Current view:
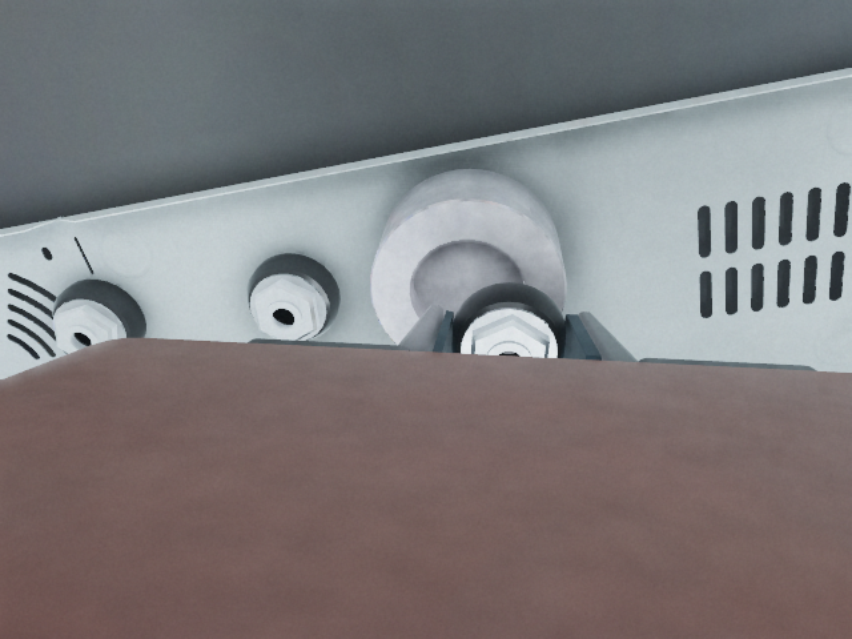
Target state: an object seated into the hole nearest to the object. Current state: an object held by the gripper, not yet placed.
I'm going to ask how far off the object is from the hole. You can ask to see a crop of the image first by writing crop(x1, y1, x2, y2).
crop(370, 70, 740, 440)
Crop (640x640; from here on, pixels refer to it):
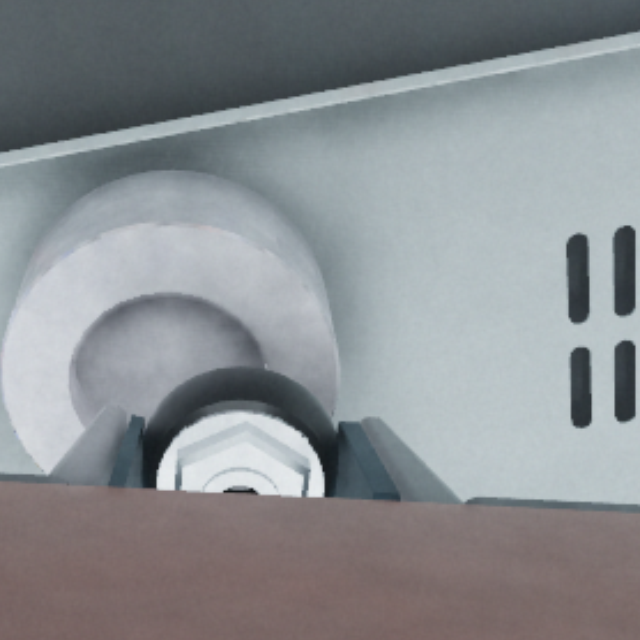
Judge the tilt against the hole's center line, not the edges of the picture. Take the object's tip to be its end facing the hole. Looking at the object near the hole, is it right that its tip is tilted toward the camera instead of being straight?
No
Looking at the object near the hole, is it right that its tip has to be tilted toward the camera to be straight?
Yes
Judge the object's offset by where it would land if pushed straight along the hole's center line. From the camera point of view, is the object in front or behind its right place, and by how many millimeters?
Behind, 4.6 mm
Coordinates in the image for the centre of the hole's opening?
(167, 384)
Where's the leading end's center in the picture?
(239, 456)
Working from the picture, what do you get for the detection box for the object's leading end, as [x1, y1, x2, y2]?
[141, 366, 339, 540]
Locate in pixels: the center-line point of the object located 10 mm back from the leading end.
(239, 489)
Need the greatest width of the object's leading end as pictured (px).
198
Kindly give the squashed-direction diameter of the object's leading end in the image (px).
173
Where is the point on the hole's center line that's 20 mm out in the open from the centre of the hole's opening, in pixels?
(163, 448)
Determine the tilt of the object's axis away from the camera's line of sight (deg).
28
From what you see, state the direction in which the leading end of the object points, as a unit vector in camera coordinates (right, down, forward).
[0.10, -0.45, 0.89]
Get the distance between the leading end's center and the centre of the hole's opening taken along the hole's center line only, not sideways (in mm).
14.3
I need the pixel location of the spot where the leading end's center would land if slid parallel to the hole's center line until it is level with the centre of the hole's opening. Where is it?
(237, 410)
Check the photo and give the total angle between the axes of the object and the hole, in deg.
3
